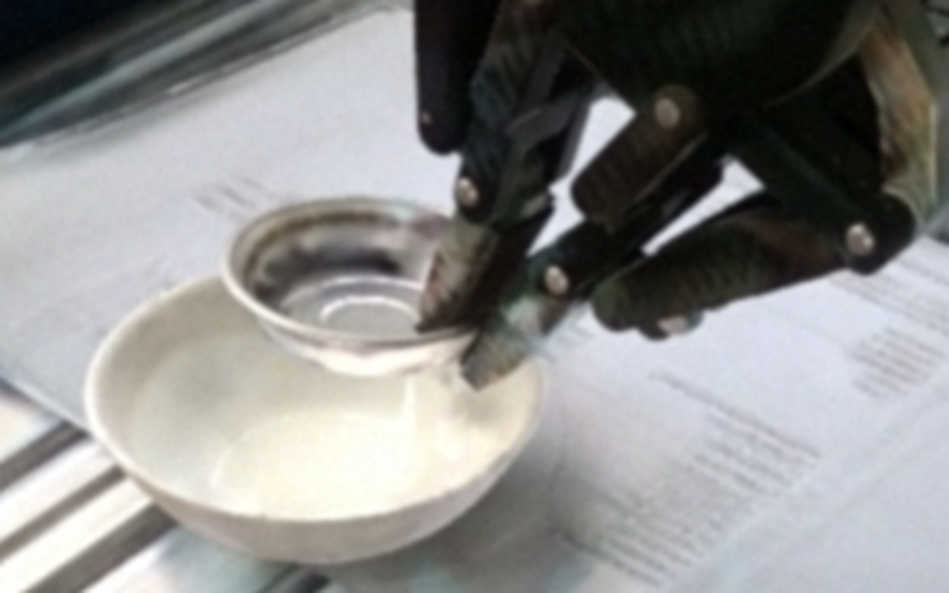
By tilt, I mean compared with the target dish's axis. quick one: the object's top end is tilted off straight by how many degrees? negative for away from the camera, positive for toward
-3.5°
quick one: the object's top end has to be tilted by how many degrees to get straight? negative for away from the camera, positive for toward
+3.5°
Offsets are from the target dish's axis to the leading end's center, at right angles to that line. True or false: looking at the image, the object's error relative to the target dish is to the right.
True
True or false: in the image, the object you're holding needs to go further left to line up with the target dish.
True
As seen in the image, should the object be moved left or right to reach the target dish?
Left
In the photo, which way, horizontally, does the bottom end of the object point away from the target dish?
Left
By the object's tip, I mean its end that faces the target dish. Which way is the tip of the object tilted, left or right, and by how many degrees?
Left, 4.1 degrees
